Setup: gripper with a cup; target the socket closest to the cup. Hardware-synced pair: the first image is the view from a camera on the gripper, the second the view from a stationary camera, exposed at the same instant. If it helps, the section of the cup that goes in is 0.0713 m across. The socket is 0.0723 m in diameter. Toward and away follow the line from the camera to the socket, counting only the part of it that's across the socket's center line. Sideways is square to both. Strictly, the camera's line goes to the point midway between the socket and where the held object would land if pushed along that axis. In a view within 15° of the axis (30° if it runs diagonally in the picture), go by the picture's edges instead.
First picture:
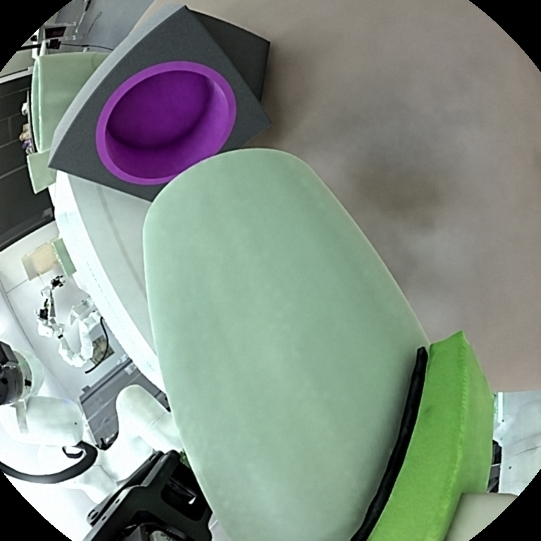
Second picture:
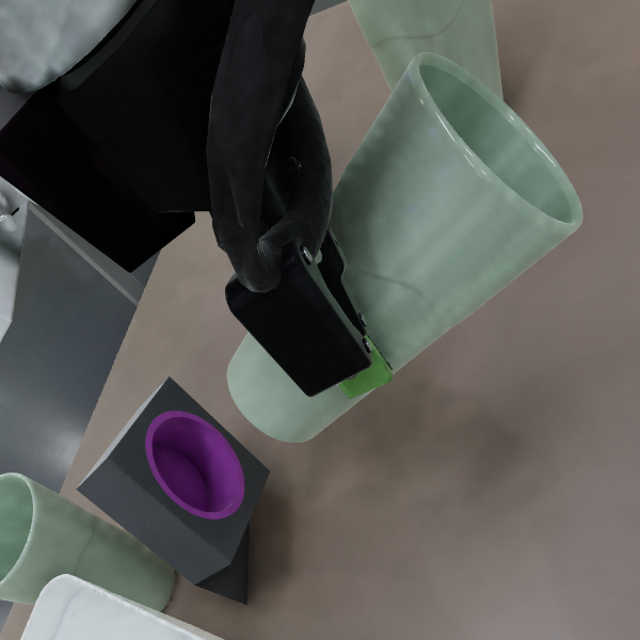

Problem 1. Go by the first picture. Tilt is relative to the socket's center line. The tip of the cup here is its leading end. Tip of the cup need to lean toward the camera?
Yes
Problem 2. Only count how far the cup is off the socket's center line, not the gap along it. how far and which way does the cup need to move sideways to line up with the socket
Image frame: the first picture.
5.8 mm left
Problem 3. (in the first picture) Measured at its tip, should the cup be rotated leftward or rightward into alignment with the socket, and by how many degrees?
Leftward, 7°
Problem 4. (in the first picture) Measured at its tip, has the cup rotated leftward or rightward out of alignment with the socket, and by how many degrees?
Rightward, 7°
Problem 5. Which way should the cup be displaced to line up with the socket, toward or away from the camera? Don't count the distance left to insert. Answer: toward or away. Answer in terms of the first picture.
away
